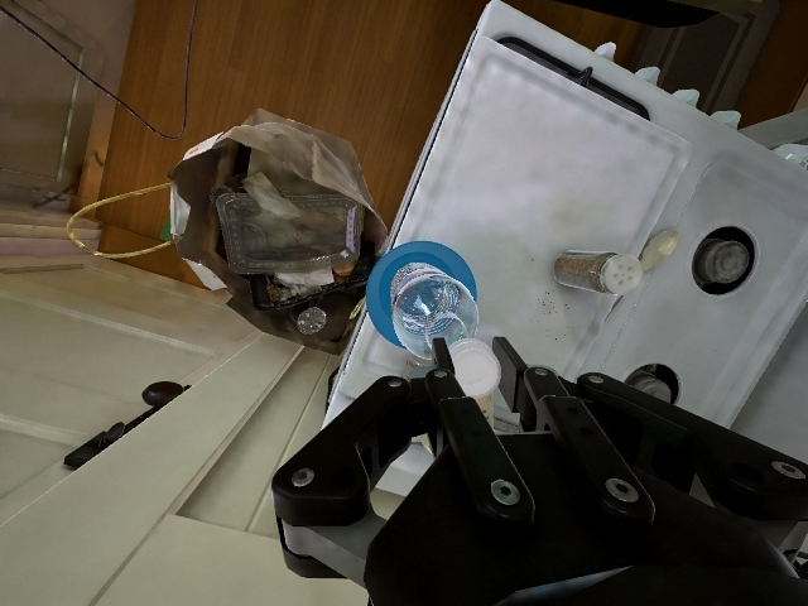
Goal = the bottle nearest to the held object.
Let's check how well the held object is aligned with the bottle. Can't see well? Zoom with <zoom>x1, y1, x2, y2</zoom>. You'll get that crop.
<zoom>400, 310, 530, 440</zoom>
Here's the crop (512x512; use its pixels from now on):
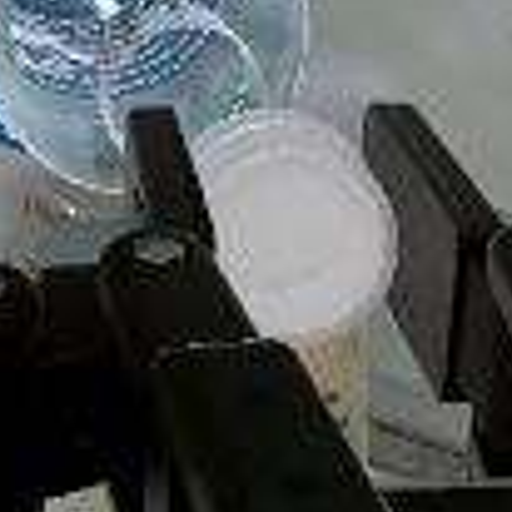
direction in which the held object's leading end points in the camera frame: [0.01, -0.15, 0.99]
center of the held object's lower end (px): [269, 209]
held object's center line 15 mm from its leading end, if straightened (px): [301, 255]
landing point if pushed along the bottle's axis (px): [235, 162]
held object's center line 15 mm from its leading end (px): [292, 251]
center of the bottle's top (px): [189, 106]

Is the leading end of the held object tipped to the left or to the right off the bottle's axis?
right
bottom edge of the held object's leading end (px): [265, 309]

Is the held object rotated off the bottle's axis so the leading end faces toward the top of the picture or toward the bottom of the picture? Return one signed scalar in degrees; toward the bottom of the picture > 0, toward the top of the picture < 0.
2.1

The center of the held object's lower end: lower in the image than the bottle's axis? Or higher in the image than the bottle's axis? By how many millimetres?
lower, 9.0 mm

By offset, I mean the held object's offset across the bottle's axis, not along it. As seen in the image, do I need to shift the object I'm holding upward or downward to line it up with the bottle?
upward
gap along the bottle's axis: 18.7 mm
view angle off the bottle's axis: 20.7 deg

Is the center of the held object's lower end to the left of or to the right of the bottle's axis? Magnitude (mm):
right, 7.2 mm

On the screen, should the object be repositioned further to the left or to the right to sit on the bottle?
It should be repositioned further to the left.
